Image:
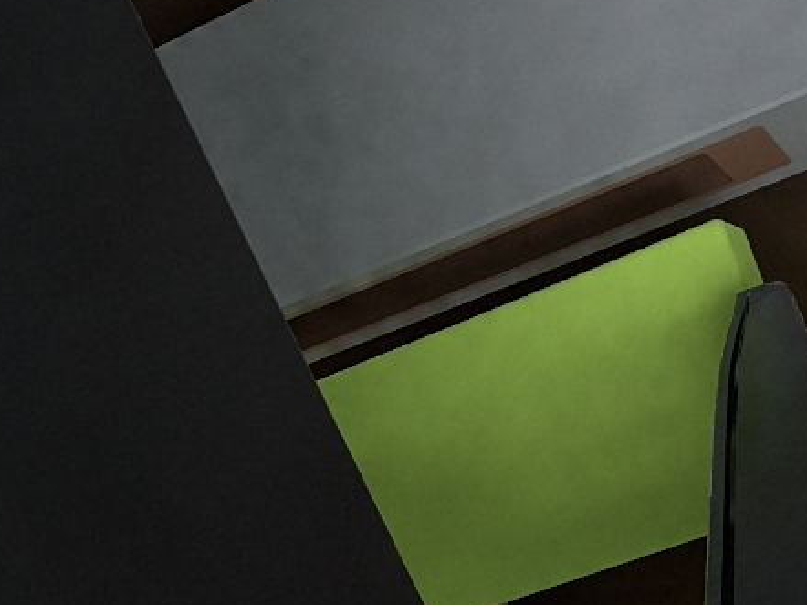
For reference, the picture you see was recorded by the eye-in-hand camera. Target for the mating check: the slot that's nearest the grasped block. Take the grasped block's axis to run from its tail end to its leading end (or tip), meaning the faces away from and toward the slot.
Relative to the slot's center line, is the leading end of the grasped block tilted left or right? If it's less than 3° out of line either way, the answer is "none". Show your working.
Leading end at [476, 324]
20 mm back along its center line: [541, 511]
If it were straight, that would be at [526, 513]
The difference has a component of 14.3 px right
At about 10.1 px/mm, that's 14.3 / 10.1 = 1.4 mm
Its tail end leans asin(1.4 / 20) = 4° that way, so its leading end points left
So: left

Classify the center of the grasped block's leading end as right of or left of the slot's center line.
left

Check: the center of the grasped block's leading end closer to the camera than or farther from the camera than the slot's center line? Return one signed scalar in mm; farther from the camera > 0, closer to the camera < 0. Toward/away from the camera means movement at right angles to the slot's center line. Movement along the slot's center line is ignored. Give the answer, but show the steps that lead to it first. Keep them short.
Leading end at [476, 324], slot at [483, 261]
Gap along the axis ≈ 10.7 mm
Pushed straight in, it lands at [451, 228]
Its miss has a component of 40.3 px closer to the camera
Scale that way ≈ 3.08 px/mm
Offset = 40.3 / 3.08 = 13.1 mm
So: -13.1

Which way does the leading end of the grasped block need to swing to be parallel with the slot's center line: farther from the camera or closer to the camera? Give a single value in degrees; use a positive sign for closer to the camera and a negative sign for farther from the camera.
-8
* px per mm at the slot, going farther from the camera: 2.9
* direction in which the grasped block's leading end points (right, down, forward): [-0.32, -0.94, 0.12]
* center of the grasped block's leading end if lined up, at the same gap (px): [507, 350]
